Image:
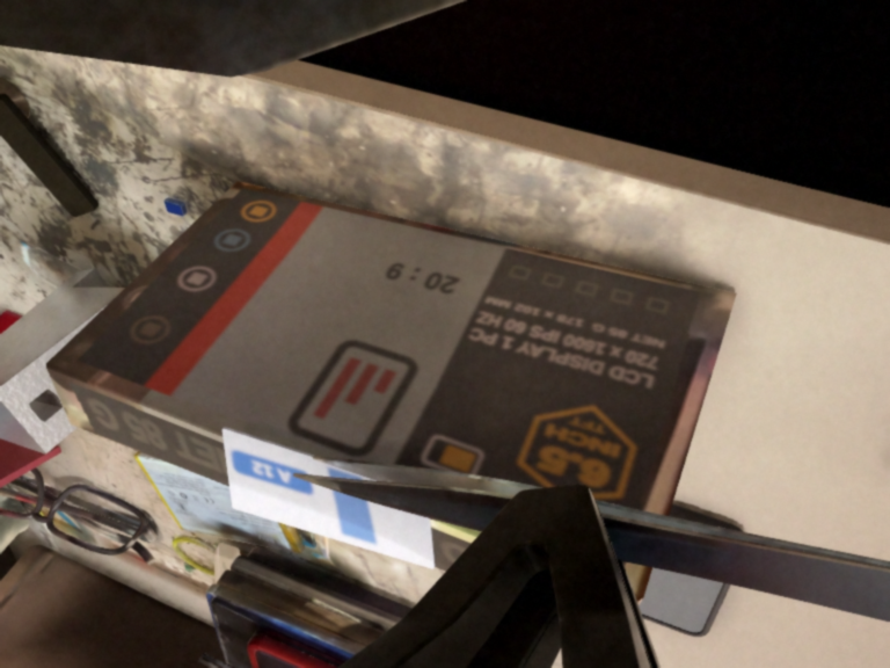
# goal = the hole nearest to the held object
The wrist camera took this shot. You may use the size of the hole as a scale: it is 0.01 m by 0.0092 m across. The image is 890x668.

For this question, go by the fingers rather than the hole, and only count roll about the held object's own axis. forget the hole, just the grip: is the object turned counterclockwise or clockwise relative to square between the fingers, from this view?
clockwise
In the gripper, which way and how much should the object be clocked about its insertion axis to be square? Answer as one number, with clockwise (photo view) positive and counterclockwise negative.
-6°
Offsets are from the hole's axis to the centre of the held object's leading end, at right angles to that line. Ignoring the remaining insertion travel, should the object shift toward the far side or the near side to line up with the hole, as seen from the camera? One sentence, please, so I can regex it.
It should shift toward the near side.
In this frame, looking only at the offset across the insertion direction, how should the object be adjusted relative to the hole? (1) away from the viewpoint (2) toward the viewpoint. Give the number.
2
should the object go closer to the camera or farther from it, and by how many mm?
closer to the camera, 3.8 mm
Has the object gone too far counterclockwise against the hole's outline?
No
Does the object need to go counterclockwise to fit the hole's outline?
Yes
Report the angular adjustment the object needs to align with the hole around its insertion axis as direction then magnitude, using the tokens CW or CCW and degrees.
CCW 6
